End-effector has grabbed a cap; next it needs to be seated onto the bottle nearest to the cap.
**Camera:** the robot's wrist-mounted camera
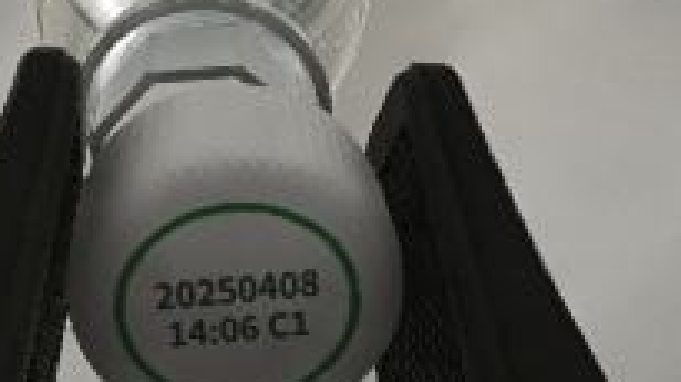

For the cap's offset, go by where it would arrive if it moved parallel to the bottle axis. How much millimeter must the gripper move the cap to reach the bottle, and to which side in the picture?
2.6 mm to the left
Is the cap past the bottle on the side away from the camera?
Yes
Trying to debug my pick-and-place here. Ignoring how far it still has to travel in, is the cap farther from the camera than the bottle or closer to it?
Farther
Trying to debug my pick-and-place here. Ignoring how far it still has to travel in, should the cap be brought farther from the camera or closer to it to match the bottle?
Closer
